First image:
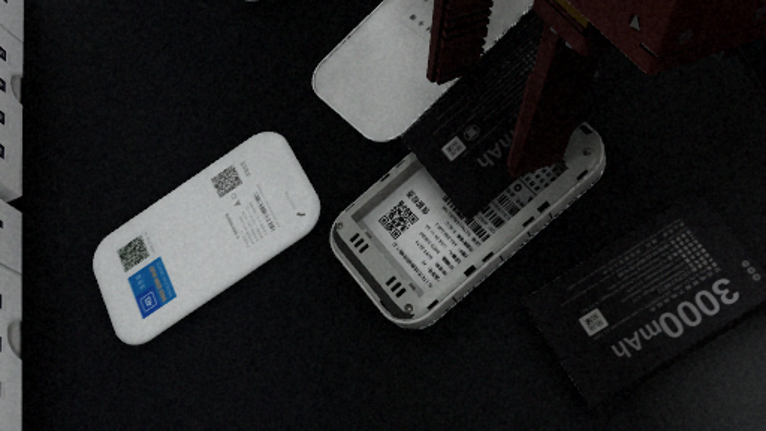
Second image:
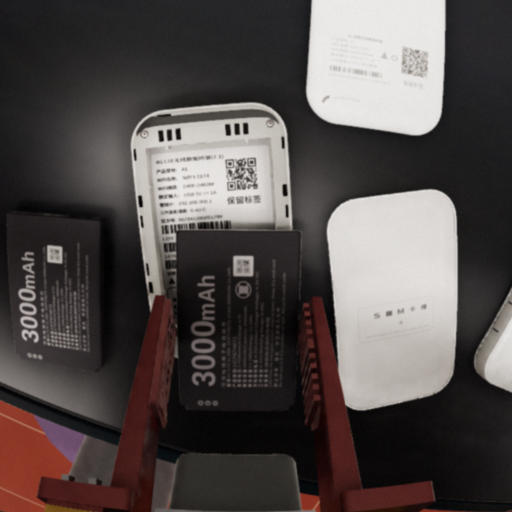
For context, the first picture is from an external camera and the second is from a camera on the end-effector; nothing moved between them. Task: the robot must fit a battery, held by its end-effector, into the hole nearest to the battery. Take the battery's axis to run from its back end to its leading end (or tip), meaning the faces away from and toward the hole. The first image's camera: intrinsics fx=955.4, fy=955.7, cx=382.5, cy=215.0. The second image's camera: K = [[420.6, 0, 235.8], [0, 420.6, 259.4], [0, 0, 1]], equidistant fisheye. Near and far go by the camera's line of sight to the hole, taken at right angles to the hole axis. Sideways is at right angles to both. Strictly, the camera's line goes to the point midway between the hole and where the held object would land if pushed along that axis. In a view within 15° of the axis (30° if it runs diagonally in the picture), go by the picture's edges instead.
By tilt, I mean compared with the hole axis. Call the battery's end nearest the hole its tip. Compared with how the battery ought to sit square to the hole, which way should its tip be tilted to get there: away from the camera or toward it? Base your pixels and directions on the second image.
Toward it
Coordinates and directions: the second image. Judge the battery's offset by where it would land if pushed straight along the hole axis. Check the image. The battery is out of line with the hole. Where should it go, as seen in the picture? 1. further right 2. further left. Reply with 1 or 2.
2
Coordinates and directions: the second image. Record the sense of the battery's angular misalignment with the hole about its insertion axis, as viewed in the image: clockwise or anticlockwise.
clockwise
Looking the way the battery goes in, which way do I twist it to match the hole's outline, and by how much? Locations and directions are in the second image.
Counterclockwise, 4.6°
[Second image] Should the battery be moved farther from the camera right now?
No
